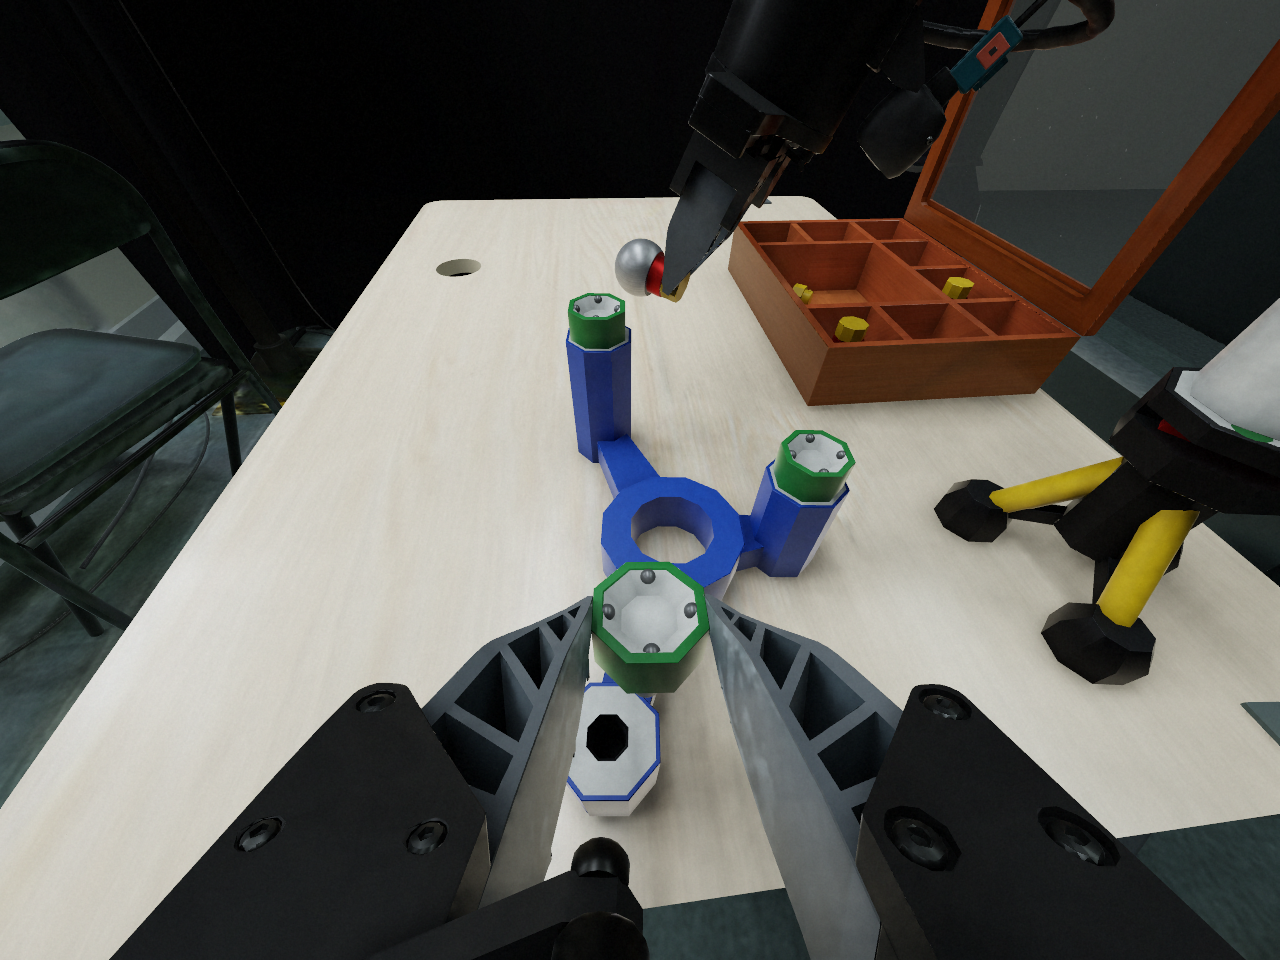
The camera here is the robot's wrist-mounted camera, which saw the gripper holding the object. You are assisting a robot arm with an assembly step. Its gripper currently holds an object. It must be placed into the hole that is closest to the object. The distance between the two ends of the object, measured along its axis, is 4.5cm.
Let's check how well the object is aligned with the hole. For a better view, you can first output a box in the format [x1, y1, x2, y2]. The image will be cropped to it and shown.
[540, 620, 730, 810]
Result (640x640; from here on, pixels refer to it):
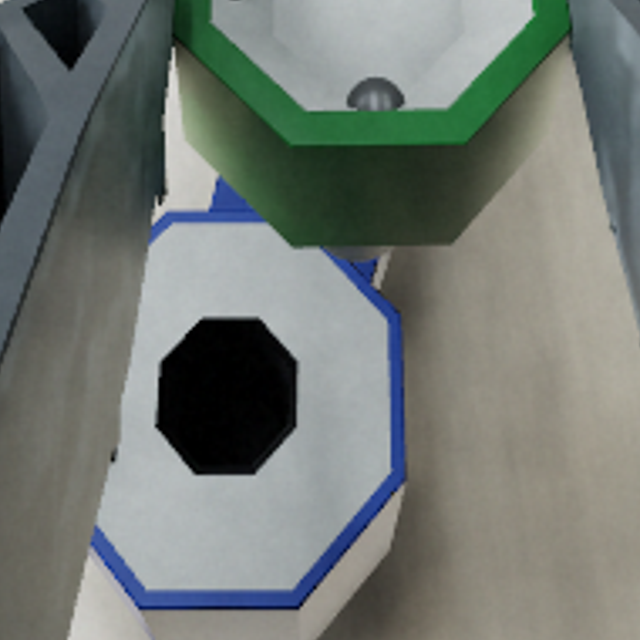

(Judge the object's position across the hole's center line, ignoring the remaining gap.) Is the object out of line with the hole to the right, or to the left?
right

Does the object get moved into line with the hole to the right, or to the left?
left

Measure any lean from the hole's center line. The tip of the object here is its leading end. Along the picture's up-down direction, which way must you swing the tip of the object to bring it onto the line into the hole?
Upward

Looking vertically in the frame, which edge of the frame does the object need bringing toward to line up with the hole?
The bottom edge

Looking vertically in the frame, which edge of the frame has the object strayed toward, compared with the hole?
The top edge

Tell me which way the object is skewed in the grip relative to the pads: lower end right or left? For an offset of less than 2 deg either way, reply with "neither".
neither

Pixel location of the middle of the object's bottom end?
(357, 211)

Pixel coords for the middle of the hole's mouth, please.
(227, 394)

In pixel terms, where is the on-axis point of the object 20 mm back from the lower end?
(362, 112)

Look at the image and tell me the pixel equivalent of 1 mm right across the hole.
9.8

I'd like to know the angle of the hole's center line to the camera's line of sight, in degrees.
13

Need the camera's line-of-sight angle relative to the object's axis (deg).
24

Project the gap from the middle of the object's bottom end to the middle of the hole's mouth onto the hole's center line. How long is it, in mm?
Unclear when looking along the axis: roughly 10 to 29 mm. A side view would help.

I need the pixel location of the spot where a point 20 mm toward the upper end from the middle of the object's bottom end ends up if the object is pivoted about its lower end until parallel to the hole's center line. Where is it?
(363, 134)

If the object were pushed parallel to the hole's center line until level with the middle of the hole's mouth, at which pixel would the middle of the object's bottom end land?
(352, 274)
